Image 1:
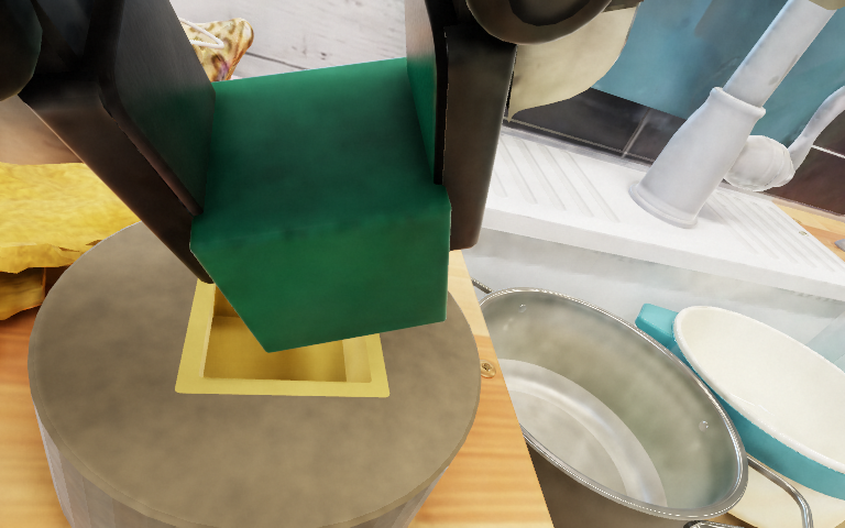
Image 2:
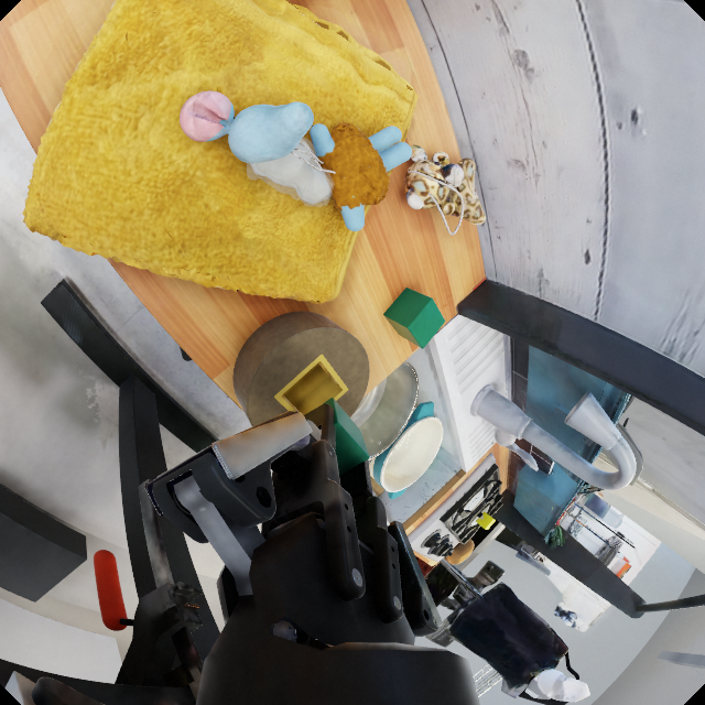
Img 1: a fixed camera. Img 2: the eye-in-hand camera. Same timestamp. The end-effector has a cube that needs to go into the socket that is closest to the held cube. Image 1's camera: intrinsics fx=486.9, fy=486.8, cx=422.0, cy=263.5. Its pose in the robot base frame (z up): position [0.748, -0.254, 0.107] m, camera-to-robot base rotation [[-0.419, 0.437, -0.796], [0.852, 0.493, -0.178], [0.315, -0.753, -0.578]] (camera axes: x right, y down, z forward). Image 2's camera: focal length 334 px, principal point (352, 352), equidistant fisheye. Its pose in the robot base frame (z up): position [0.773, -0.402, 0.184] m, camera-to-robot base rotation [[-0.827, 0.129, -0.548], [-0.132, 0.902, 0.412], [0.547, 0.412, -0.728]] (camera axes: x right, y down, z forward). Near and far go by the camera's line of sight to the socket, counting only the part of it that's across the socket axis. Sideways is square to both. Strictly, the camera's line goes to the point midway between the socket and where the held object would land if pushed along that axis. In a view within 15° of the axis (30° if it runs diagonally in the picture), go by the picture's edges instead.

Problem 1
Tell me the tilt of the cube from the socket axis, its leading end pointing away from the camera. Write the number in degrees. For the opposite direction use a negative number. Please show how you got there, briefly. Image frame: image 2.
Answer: Leading end at (327, 427)
10 mm back along its center line: (328, 436)
If it were straight, that would be at (336, 437)
The difference has a component of 4.2 px toward the camera
At about 1.12 px/mm, that's 4.2 / 1.12 = 3.8 mm
Its back end leans asin(3.8 / 10) = 22° that way, so its leading end points away from the camera
So: 22
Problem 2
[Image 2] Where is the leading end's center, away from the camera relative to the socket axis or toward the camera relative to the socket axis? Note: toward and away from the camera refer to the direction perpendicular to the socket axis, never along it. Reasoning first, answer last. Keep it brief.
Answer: Image 2: leading end at (327, 427), socket at (313, 393)
Image 1: leading end at (348, 263), socket at (290, 318)
Let g be the gap along the axis, d the offset away from image 2's camera, and s the offset to the right in image 2
s ≈ -8.0 mm
In image 2 it looks 20.5 mm out along the axis: 0.68 g + 0.73 d + 0.02 s = 20.5
In image 1 it looks 7.6 mm across the axis (right is positive): 0.99 d - 0.14 s = 7.6
Solving: g = 23.4 mm, d = 6.5 mm
So: away
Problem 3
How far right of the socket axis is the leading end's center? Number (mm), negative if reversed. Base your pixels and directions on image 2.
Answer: -8.0
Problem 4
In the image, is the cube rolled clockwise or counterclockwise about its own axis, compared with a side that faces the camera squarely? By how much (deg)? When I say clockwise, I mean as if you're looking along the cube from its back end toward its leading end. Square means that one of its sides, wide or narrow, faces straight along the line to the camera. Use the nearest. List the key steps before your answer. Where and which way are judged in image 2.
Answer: Across its leading end, its midline runs from (307, 440) to (347, 414)
Square to the camera, that would run from (302, 431) to (351, 424)
So it's rolled about 30° counterclockwise
So: counterclockwise, 30°
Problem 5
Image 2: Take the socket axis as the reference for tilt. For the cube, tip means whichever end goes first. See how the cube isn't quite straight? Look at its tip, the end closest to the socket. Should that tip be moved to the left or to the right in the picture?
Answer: Left
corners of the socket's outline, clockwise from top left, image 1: (217, 261), (356, 276), (372, 383), (198, 377)
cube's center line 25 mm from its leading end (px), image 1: (320, 161)
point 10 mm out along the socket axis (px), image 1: (298, 284)
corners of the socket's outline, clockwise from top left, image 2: (280, 396), (320, 360), (343, 390), (307, 422)
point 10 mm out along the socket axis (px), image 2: (321, 401)
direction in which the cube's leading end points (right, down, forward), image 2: [-0.14, -0.30, 0.94]
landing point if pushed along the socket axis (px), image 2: (309, 406)
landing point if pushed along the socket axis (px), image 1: (322, 349)
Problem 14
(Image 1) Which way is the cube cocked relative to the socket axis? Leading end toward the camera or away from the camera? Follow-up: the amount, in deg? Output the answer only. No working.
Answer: away, 21°
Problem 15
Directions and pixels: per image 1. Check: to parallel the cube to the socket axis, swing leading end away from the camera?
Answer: no
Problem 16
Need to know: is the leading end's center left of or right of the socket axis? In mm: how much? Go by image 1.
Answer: right, 7.9 mm
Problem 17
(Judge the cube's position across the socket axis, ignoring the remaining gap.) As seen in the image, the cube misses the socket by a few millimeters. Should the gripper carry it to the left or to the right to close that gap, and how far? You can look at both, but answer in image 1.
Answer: To the left, 7.9 mm
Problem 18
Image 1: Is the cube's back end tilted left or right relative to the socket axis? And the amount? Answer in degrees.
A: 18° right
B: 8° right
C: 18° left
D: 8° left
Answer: C
